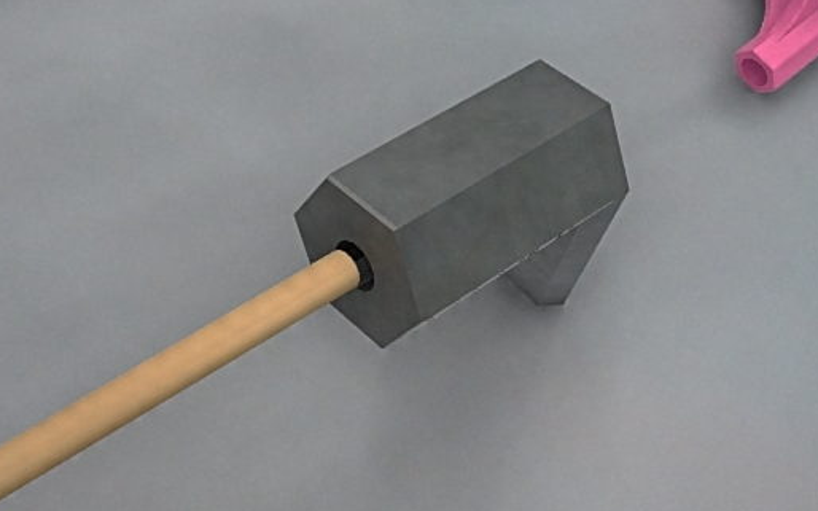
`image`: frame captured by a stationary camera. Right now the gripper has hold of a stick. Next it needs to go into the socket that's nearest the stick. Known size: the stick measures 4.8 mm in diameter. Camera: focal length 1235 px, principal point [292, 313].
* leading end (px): [348, 267]
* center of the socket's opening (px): [354, 266]
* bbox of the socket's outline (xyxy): [336, 240, 374, 291]
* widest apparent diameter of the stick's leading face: 41 px
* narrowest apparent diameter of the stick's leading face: 17 px
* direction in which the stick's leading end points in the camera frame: [0.80, -0.47, 0.38]
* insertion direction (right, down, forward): [0.77, -0.46, 0.44]
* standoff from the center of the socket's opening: 2 mm
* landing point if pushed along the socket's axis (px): [364, 257]
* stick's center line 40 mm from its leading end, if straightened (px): [51, 443]
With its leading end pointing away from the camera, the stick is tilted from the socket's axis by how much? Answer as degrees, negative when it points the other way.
-3.8
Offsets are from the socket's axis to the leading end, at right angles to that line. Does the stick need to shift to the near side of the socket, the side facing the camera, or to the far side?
far
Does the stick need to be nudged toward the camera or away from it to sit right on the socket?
Away from it
